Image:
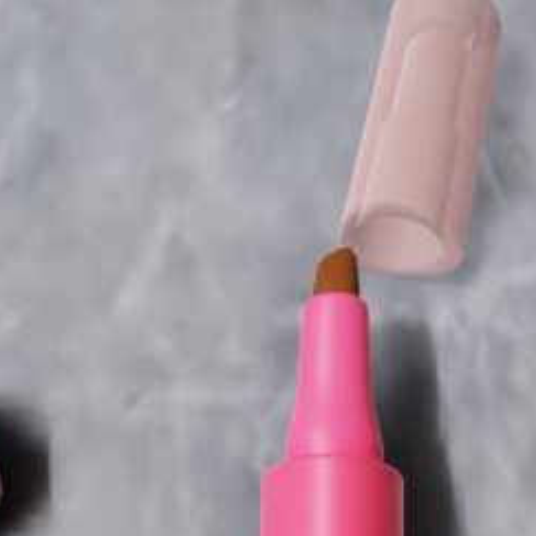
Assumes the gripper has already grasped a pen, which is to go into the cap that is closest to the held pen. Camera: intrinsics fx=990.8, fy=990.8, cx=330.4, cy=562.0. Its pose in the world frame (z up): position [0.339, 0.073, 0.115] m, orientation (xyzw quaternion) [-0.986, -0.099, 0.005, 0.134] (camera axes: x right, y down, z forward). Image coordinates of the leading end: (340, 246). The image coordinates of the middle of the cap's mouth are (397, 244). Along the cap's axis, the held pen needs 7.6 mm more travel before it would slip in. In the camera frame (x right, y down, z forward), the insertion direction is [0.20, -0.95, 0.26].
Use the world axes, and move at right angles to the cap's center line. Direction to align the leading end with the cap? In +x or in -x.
+x
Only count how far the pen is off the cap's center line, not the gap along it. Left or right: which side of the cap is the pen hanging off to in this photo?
left
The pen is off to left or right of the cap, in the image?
Left
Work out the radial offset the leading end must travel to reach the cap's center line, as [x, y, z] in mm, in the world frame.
[5.8, 0.1, -9.4]
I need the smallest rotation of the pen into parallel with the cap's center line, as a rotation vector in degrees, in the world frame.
[-5, 0, -11]
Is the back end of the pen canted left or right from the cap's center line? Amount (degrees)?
right, 11 degrees
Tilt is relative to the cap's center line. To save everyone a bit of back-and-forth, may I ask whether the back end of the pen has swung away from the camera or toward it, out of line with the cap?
Away
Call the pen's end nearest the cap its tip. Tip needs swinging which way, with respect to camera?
Away from the camera.
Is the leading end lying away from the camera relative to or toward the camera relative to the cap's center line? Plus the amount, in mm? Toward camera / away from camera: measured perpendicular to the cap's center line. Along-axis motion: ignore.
toward, 9.0 mm
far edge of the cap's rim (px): (391, 267)
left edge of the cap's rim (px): (354, 234)
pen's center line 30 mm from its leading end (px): (337, 506)
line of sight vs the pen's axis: 62 degrees
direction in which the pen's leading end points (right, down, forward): [0.01, -0.98, 0.18]
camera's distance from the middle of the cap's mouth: 12.8 cm
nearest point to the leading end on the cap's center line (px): (385, 298)
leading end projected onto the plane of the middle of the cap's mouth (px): (353, 188)
